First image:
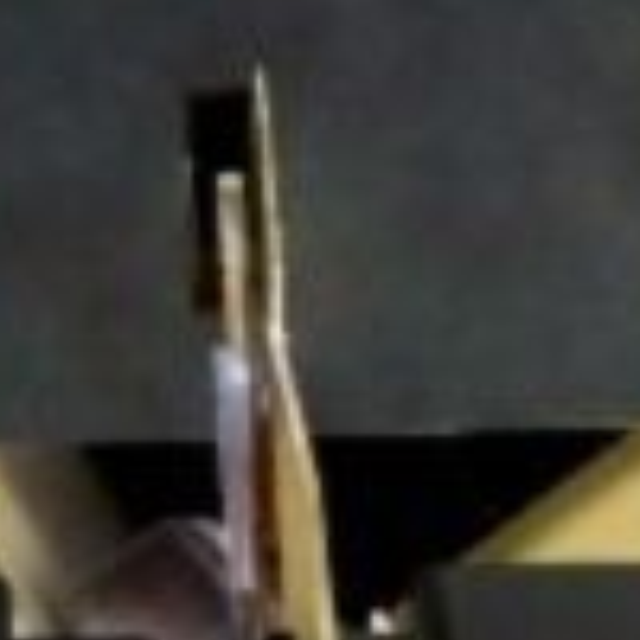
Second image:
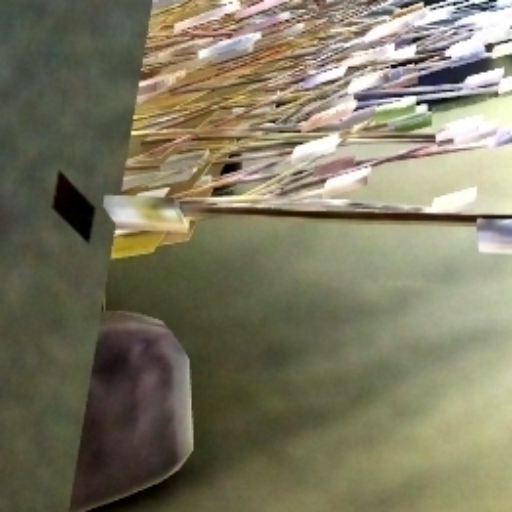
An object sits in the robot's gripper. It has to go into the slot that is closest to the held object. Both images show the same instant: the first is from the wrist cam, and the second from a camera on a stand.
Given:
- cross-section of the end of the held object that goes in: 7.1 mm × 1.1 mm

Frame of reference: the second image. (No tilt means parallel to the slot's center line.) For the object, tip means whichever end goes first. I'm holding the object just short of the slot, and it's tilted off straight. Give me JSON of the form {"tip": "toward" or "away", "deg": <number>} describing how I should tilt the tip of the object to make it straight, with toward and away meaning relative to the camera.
{"tip": "away", "deg": 5}

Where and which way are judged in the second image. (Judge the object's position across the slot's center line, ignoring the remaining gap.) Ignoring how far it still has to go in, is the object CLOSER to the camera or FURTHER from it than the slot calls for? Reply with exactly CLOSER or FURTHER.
FURTHER
